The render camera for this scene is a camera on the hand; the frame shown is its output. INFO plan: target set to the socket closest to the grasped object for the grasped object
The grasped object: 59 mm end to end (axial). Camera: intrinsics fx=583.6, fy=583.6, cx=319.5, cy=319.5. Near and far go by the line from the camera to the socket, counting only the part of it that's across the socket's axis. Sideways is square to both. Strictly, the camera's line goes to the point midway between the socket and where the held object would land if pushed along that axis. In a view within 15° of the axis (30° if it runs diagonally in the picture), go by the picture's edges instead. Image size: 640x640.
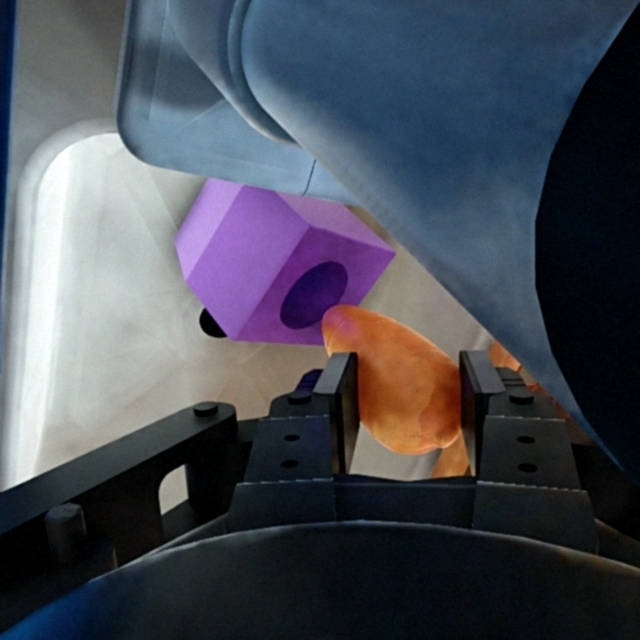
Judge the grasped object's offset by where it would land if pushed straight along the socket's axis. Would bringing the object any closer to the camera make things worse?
No

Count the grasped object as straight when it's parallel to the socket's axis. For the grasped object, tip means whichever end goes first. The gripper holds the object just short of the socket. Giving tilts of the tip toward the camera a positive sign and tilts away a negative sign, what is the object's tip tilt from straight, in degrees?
-8°

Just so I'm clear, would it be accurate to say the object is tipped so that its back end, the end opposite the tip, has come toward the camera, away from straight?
Yes

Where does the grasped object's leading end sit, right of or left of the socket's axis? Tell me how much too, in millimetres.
Right, 0.5 mm

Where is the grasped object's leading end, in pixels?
[331, 311]

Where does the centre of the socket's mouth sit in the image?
[315, 296]

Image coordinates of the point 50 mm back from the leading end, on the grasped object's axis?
[430, 416]

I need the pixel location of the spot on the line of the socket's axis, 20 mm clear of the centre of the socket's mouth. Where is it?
[355, 338]

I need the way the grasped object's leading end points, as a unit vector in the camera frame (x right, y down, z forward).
[-0.53, -0.59, 0.61]

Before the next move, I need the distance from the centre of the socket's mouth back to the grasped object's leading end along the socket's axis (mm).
1.7 mm

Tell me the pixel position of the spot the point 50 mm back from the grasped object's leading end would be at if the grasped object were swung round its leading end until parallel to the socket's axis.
[436, 422]

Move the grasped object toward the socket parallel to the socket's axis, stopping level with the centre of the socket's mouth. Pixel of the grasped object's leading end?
[328, 308]
